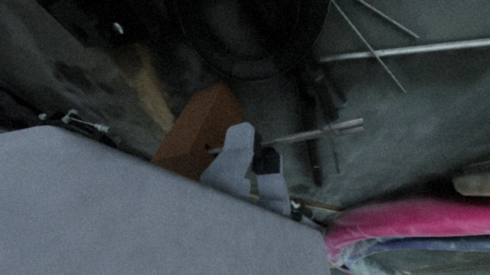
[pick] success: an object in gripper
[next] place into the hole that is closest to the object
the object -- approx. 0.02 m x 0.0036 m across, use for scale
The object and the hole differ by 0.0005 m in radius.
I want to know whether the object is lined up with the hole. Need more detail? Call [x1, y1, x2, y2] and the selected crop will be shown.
[180, 90, 320, 230]
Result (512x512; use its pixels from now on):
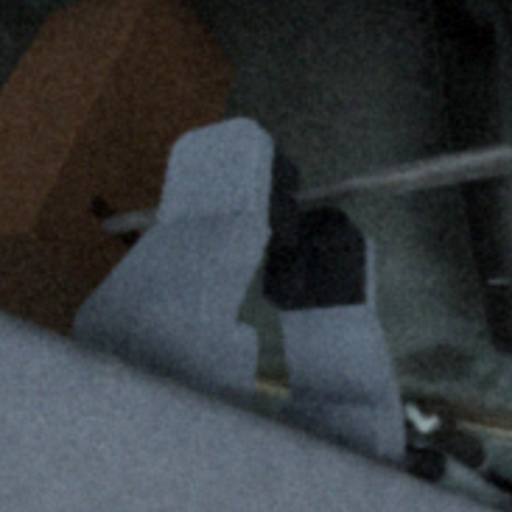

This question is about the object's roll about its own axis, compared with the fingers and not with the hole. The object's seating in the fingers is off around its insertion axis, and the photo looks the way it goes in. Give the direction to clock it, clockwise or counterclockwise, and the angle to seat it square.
clockwise, 15°

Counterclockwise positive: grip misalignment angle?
+15°

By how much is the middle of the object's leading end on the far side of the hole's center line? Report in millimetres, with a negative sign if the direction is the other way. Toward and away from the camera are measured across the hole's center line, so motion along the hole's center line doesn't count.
+2

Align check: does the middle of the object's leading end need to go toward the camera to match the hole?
yes

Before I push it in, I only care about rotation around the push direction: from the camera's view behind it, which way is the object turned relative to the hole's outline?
Counterclockwise

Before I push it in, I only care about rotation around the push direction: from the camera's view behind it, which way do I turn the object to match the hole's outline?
Clockwise

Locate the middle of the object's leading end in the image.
(130, 232)

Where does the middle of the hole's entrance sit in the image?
(121, 229)

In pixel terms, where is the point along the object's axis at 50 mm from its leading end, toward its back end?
(341, 190)

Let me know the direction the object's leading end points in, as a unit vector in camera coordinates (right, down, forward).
[-0.84, 0.20, 0.50]

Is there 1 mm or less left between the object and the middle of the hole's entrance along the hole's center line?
yes

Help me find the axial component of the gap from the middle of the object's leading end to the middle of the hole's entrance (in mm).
1 mm

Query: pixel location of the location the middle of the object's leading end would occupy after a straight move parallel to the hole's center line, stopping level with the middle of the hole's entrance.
(127, 233)

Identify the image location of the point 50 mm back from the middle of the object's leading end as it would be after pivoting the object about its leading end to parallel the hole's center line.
(339, 191)
